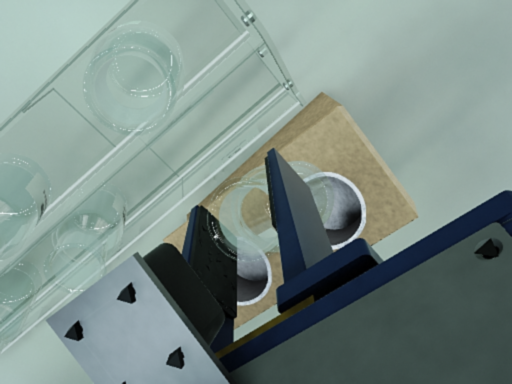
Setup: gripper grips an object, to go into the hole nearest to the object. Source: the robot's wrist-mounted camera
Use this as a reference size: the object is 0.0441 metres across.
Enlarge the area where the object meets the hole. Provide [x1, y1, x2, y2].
[180, 70, 390, 280]
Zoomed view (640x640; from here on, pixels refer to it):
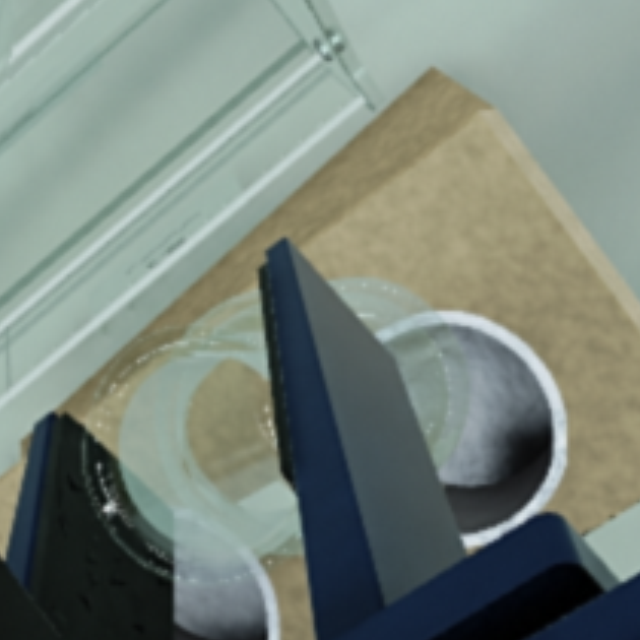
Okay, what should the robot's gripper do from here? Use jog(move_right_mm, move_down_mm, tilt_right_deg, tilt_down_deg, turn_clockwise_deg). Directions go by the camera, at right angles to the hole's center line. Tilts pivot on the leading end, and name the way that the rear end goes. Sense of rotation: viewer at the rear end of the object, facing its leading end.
jog(14.6, 11.4, 4, 6, 0)
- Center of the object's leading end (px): [362, 388]
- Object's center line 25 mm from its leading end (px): [327, 402]
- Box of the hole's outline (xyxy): [338, 323, 553, 535]
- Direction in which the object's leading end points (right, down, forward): [0.34, -0.09, 0.94]
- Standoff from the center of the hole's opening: 15.3 mm
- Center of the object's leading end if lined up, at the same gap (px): [433, 450]
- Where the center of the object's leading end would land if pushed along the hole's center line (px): [375, 373]
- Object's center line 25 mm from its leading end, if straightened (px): [336, 417]
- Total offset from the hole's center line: 18.5 mm
